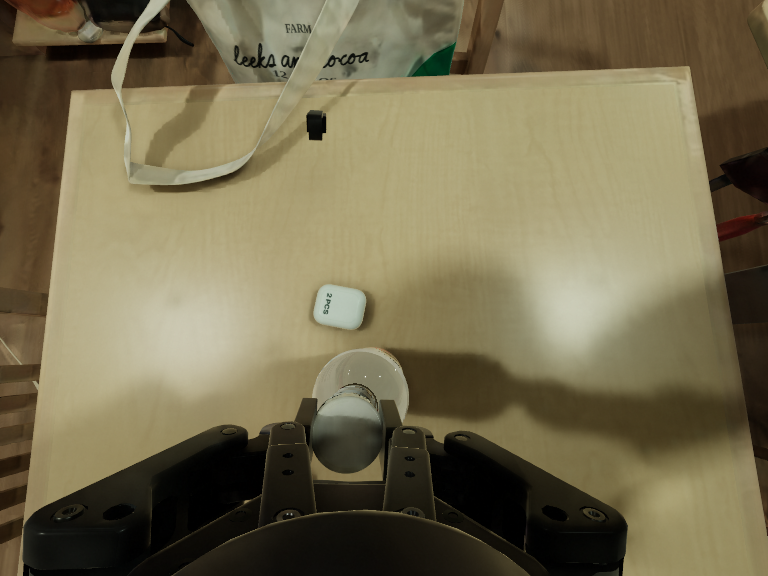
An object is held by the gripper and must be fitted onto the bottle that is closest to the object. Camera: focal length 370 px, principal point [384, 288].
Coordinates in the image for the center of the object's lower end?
[347, 426]
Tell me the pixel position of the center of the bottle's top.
[350, 414]
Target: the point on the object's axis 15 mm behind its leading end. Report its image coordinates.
[347, 431]
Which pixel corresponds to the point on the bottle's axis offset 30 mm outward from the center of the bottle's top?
[342, 427]
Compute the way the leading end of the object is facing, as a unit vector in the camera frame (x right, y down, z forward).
[-0.11, 0.23, 0.97]
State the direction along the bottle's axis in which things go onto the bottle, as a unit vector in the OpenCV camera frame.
[0.03, 0.15, 0.99]
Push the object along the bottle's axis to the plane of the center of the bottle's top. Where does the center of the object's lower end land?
[350, 421]
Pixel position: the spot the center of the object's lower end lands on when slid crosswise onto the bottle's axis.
[347, 419]
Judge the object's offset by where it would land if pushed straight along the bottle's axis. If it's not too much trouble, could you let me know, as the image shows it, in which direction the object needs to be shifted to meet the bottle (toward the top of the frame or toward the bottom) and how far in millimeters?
Toward the top of the frame, 3.3 mm
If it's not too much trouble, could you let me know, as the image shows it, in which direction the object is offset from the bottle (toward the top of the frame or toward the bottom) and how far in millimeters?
Toward the bottom of the frame, 3.3 mm
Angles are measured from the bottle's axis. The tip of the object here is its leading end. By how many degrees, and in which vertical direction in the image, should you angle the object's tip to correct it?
5° up
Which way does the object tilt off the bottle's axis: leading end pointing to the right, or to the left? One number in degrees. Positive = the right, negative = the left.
-8
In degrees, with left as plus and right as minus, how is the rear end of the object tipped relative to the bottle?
-8°
